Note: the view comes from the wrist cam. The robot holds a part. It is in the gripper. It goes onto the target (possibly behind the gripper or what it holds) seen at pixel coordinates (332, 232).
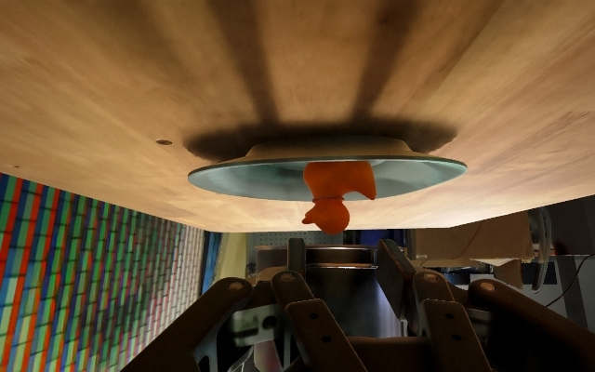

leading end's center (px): [326, 247]
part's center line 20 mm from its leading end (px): [327, 279]
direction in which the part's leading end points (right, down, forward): [0.00, -0.98, 0.22]
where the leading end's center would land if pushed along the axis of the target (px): [326, 232]
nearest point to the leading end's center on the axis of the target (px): [333, 247]
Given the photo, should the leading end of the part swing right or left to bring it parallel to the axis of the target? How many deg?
1.3° left
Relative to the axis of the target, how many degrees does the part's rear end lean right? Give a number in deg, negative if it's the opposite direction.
-1.3
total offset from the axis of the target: 4.7 mm
